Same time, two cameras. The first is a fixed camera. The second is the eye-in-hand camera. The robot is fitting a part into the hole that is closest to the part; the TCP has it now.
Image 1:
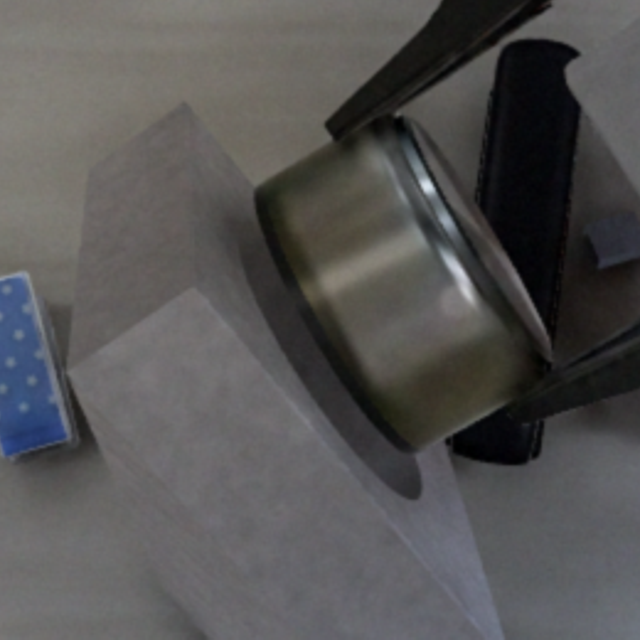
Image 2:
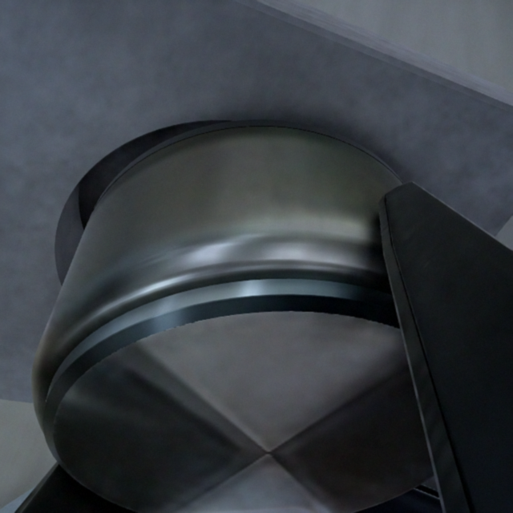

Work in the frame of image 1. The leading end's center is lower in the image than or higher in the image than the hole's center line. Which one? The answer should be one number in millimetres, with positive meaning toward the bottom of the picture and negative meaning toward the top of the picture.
-8
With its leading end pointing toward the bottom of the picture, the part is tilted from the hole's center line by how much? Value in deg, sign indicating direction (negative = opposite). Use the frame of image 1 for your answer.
-4
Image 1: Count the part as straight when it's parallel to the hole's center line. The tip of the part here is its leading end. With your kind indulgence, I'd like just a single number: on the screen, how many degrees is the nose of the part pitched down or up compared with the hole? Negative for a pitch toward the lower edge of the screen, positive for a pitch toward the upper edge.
+4°
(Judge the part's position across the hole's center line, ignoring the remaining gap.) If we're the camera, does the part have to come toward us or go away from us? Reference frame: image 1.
toward us
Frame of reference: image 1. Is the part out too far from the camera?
Yes
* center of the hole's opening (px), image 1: (331, 362)
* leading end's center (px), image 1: (337, 317)
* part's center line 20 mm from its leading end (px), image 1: (412, 273)
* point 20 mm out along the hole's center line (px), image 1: (404, 314)
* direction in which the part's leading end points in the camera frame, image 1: [-0.84, 0.51, 0.19]
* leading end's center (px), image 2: (255, 277)
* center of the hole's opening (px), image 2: (221, 273)
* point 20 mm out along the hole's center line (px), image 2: (224, 339)
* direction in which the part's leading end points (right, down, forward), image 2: [-0.05, -0.65, 0.76]
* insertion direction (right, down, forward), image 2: [-0.09, -0.61, 0.79]
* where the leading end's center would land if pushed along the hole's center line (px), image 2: (253, 259)
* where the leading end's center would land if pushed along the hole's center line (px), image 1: (314, 332)
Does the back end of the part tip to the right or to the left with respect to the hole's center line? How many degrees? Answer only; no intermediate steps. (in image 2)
2° left
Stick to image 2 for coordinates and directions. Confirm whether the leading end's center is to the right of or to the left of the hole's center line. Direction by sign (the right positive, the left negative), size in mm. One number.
7
